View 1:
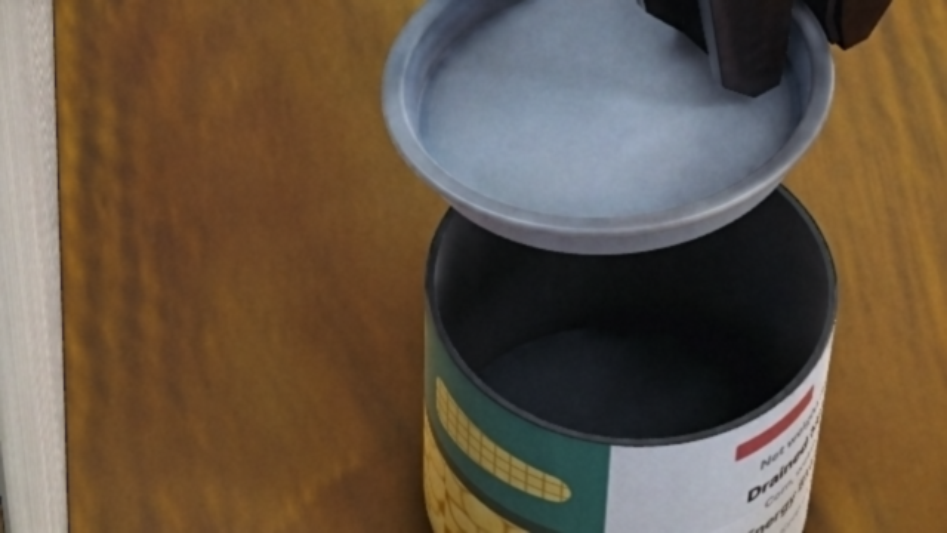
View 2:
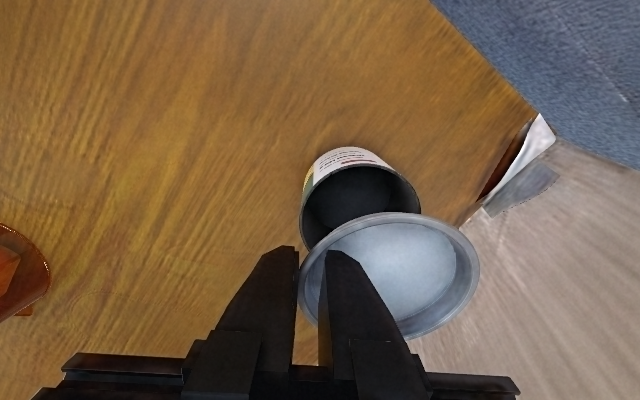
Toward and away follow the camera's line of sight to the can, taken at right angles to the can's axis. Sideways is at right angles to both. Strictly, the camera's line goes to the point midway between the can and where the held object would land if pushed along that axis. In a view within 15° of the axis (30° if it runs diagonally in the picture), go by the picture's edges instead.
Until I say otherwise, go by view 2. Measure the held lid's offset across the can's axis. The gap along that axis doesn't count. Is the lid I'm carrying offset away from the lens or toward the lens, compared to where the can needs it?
It's offset away from the lens.

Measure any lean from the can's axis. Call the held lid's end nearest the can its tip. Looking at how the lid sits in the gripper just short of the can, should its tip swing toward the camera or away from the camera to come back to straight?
Its tip should swing 7° away from the camera.

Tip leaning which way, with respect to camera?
Toward the camera.

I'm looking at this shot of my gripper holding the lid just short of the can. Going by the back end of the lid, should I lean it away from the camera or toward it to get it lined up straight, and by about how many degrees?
Toward the camera, 7°

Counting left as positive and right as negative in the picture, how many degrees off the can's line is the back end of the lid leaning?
3°

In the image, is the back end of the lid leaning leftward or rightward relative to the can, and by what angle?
Leftward, 3°
